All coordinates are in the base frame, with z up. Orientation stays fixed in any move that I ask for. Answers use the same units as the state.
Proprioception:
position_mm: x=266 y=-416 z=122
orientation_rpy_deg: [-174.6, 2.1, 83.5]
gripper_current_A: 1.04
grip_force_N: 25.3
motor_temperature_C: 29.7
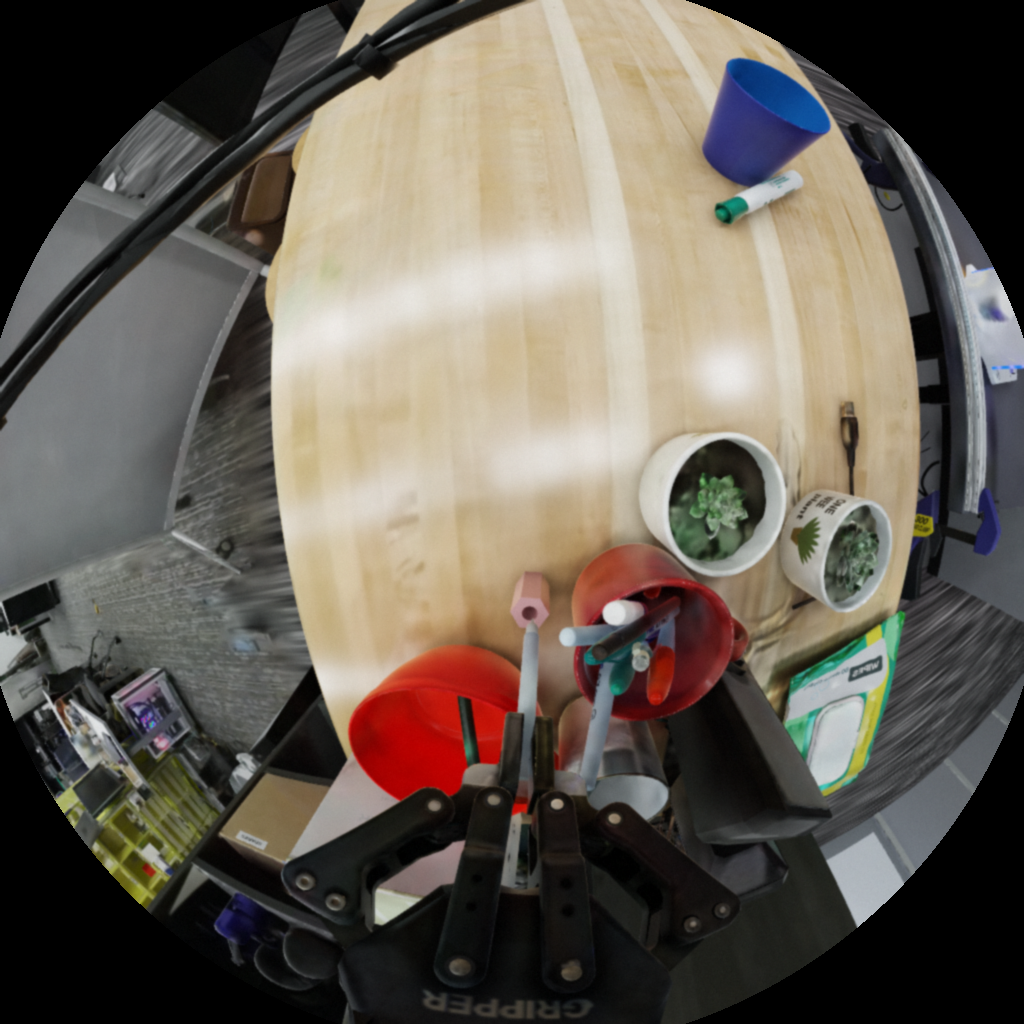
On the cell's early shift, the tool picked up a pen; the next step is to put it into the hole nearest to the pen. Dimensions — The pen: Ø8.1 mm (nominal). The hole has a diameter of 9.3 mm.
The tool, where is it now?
x=266 y=-416 z=122
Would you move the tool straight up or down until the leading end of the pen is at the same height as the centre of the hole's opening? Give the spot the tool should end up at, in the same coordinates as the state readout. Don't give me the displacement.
x=266 y=-416 z=112
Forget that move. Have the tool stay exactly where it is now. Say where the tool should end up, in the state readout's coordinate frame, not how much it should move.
x=266 y=-416 z=122
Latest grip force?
25.3 N
